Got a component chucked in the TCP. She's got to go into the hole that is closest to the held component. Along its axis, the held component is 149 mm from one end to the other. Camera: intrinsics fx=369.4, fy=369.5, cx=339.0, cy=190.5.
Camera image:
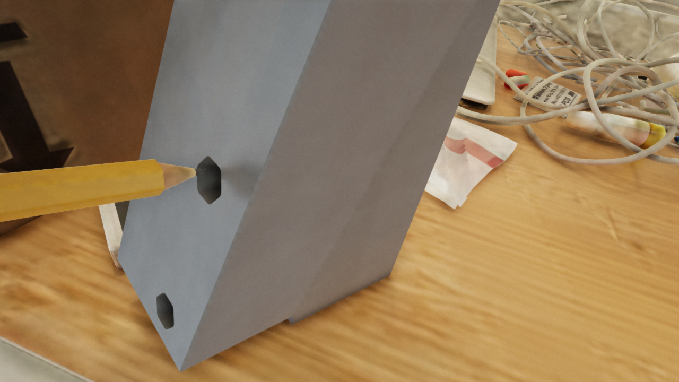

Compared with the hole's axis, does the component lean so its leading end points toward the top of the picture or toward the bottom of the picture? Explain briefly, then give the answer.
Leading end at [206, 170]
30 mm back along its center line: [54, 190]
If it were straight, that would be at [55, 180]
The difference has a component of 9.7 px toward the bottom of the picture
At about 5.54 px/mm, that's 9.7 / 5.54 = 1.8 mm
Its rear end leans asin(1.8 / 30) = 3° that way, so its leading end points toward the top of the picture
=> Up

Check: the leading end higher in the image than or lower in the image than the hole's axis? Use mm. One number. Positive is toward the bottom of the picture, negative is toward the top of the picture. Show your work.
Leading end at [206, 170], hole at [208, 180]
Gap along the axis ≈ 1.4 mm
Pushed straight in, it lands at [211, 170]
Its miss has a component of 9.9 px toward the top of the picture
Scale that way ≈ 4.06 px/mm
Offset = 9.9 / 4.06 = 2.4 mm
=> -2.4

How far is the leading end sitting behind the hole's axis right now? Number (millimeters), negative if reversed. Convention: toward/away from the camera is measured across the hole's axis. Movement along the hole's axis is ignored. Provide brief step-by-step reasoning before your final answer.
Leading end at [206, 170], hole at [208, 180]
Gap along the axis ≈ 1.4 mm
Pushed straight in, it lands at [211, 170]
Its miss has a component of 3.7 px toward the viewer
Scale that way ≈ 2.25 px/mm
Offset = 3.7 / 2.25 = 1.6 mm
=> -1.6
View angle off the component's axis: 61°
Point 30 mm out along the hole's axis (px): [63, 193]
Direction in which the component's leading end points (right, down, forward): [0.66, -0.16, 0.74]
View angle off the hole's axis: 59°
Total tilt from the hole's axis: 4°
